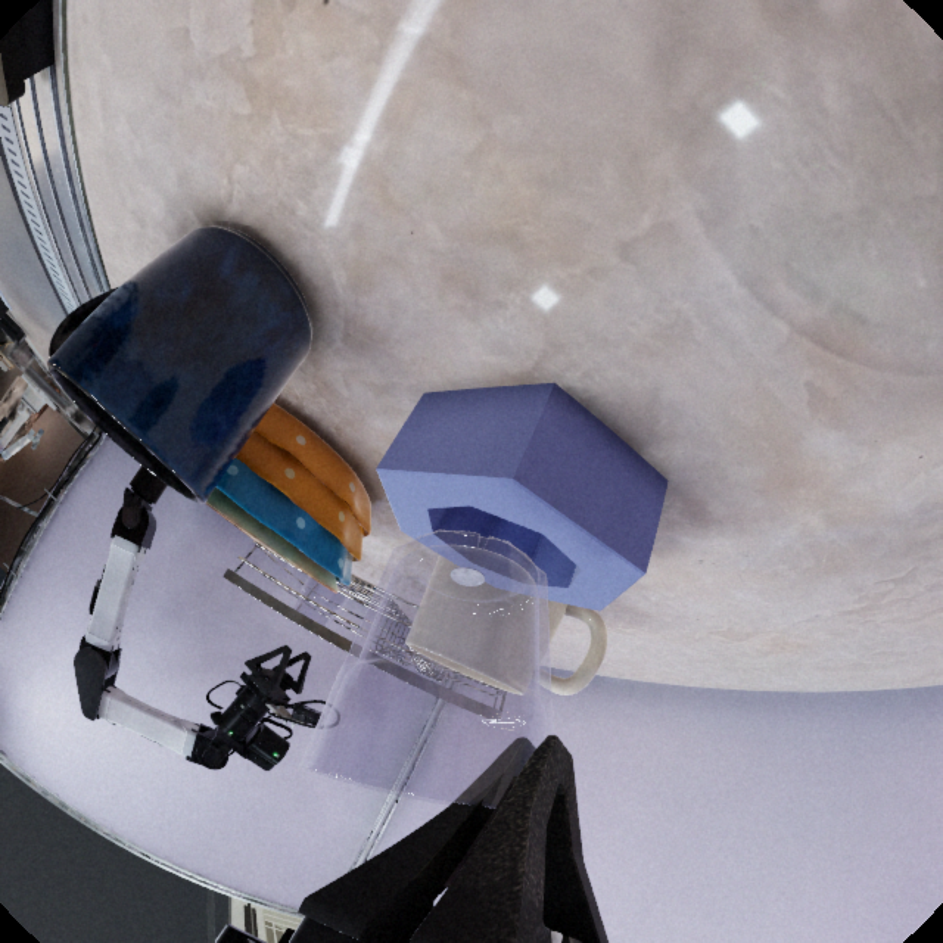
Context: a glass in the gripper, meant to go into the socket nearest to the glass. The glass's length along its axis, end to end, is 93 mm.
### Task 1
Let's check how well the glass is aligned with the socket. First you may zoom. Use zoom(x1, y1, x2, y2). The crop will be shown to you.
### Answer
zoom(190, 410, 690, 910)
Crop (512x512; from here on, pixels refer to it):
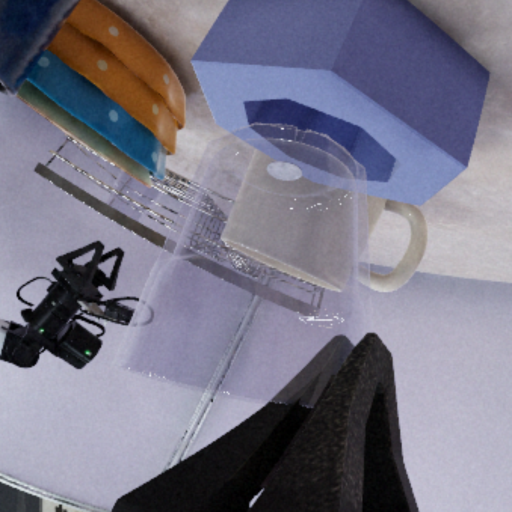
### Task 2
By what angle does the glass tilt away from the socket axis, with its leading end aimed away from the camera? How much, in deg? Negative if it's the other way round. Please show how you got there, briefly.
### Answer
If it were straight, the glass would be seen about 75° from end-on
It's seen about 59° from end-on
Its rear end leans 75 - 59 = 16° closer to the camera, so its leading end points farther from the camera
=> 16
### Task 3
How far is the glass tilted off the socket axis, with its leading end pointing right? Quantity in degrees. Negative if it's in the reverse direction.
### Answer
-13
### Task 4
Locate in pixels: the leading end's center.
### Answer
[285, 165]
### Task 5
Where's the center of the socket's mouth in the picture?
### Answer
[319, 144]
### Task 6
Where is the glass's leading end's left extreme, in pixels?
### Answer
[214, 148]
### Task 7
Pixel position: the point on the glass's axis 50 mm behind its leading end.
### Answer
[263, 283]
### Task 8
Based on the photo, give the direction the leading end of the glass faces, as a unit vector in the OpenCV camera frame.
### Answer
[0.15, -0.71, 0.69]
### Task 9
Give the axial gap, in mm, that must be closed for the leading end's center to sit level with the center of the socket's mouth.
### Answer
13.8 mm
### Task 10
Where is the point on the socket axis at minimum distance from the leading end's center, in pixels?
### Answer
[305, 174]
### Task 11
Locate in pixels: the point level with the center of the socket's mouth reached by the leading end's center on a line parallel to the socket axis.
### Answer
[298, 137]
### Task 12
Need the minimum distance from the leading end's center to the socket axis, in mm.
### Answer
9.1 mm
